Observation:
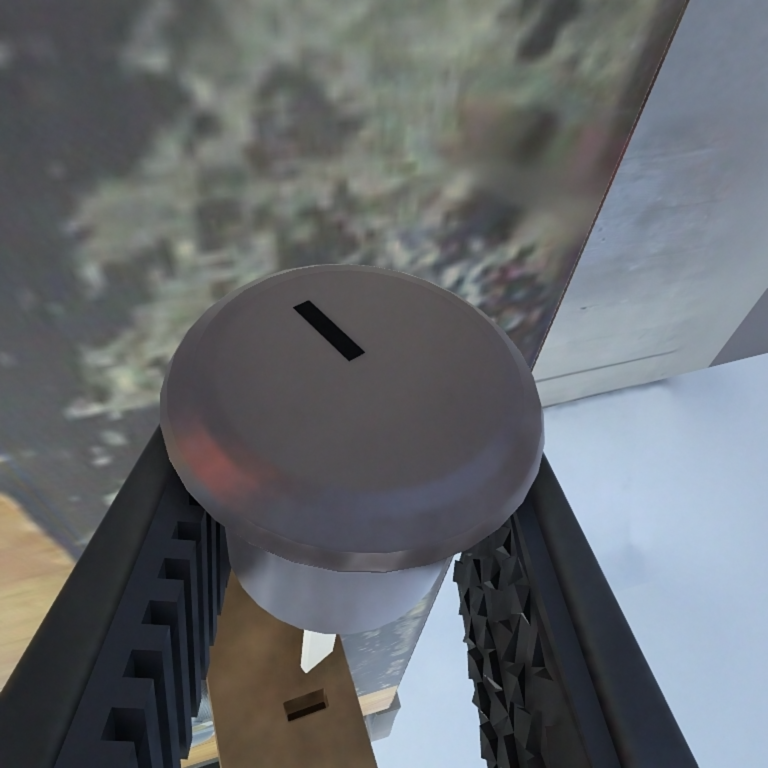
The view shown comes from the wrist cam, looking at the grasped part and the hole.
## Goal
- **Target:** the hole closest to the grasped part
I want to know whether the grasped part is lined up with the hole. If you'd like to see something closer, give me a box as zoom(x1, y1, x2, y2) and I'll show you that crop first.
zoom(230, 560, 430, 760)
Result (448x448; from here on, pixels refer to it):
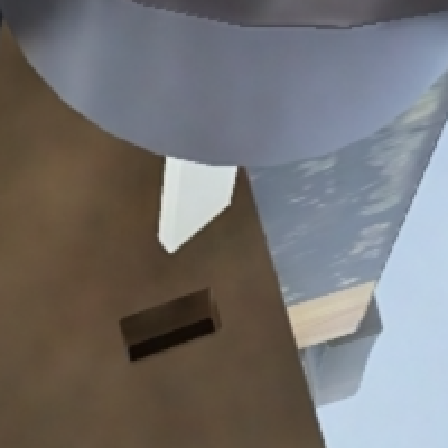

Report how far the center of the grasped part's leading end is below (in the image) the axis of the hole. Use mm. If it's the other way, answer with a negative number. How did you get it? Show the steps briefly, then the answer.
Leading end at (194, 220), hole at (170, 324)
Gap along the axis ≈ 3.6 mm
Pushed straight in, it lands at (194, 228)
Its miss has a component of 95.6 px up in the image
Scale that way ≈ 11.68 px/mm
Offset = 95.6 / 11.68 = 8.2 mm
Answer: -8.2

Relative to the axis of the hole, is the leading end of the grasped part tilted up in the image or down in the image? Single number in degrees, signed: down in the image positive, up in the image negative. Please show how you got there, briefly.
Leading end at (194, 220)
30 mm back along its center line: (213, 102)
If it were straight, that would be at (190, 130)
The difference has a component of 29.6 px up in the image
At about 13.43 px/mm, that's 29.6 / 13.43 = 2.2 mm
Its rear end leans asin(2.2 / 30) = 4° that way, so its leading end points down in the image
Answer: +4

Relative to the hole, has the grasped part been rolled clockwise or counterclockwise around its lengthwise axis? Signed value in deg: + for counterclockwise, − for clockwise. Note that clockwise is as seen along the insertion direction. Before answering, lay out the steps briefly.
Across its leading end, its midline runs from (187, 211) to (200, 229)
Matched to the hole, that would run from (191, 209) to (197, 231)
So it's rolled about 22° counterclockwise
Answer: +22

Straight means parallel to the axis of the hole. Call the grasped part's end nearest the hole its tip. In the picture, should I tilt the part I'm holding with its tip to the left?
No

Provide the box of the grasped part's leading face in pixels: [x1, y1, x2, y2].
[157, 186, 230, 255]

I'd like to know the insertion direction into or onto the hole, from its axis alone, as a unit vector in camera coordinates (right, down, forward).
[-0.08, 0.60, 0.80]

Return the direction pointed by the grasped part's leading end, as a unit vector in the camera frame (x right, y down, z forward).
[-0.13, 0.65, 0.75]

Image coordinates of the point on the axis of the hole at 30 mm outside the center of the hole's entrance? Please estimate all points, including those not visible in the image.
(161, 257)

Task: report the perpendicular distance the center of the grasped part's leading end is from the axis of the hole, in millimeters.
8.3 mm
